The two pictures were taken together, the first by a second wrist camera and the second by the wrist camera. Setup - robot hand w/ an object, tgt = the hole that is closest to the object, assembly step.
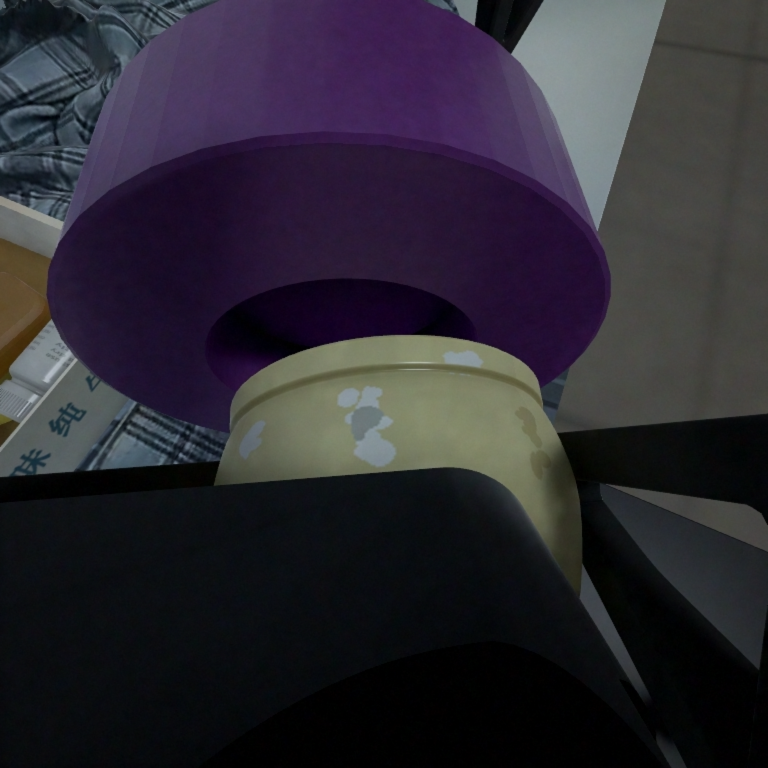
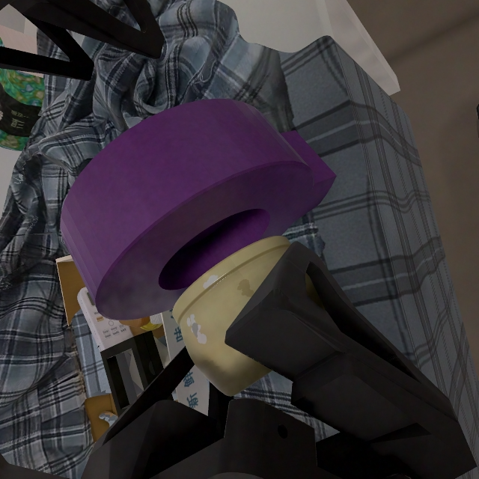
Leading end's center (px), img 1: x=385, y=411
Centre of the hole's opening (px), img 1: x=346, y=364
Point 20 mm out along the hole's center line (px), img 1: x=348, y=427
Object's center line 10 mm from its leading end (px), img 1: x=389, y=451
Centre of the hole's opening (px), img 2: x=217, y=252
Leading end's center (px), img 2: x=231, y=277
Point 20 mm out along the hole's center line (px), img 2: x=235, y=278
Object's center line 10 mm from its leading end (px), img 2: x=242, y=292
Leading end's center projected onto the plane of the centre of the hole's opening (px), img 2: x=209, y=243
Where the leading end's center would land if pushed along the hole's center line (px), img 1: x=379, y=331
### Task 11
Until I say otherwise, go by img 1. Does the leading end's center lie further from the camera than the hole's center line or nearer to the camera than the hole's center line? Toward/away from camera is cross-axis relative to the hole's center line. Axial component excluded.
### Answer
Nearer
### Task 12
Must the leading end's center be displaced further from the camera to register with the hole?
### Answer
Yes
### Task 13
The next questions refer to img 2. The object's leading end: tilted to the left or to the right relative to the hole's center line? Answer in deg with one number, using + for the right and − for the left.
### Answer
0
